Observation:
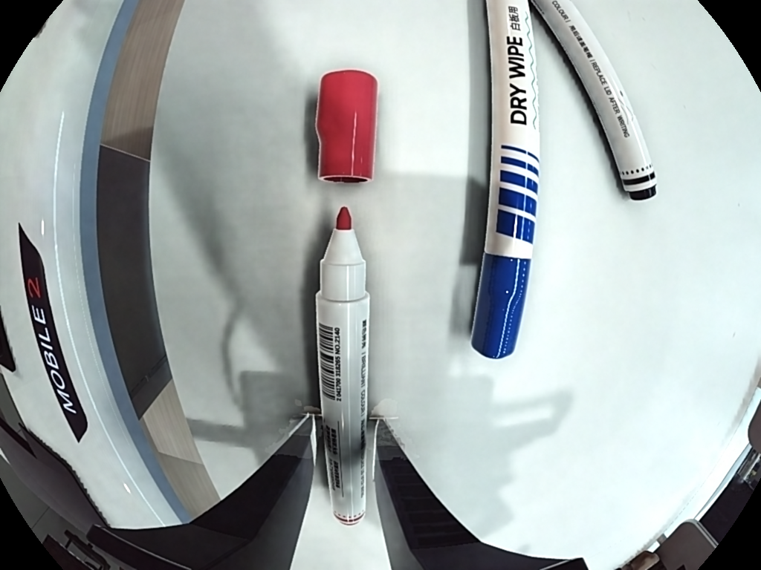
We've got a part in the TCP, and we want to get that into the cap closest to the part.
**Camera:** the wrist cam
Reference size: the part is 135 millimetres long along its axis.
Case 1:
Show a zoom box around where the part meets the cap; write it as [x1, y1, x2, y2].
[270, 130, 450, 310]
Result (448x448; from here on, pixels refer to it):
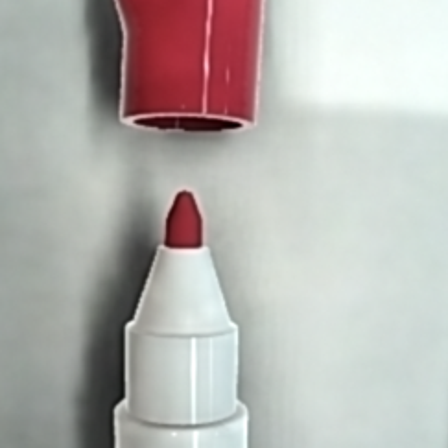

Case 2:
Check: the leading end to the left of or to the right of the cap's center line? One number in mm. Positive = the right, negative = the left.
0.0

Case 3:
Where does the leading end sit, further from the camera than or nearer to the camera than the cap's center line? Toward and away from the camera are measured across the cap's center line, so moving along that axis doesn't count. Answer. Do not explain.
Nearer

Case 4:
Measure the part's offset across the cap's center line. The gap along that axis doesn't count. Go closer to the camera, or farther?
Farther.
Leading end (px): (185, 190)
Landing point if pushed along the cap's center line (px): (188, 117)
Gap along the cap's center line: 7.7 mm

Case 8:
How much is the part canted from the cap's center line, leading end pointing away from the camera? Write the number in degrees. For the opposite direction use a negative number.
-2.6

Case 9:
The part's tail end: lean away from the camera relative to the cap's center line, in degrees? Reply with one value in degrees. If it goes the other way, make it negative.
2.6
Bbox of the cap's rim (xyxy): [132, 115, 242, 130]
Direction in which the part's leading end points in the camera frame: [0.04, -0.96, -0.27]
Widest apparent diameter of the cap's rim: 110 px
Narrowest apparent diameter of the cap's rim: 14 px
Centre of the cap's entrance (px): (188, 123)
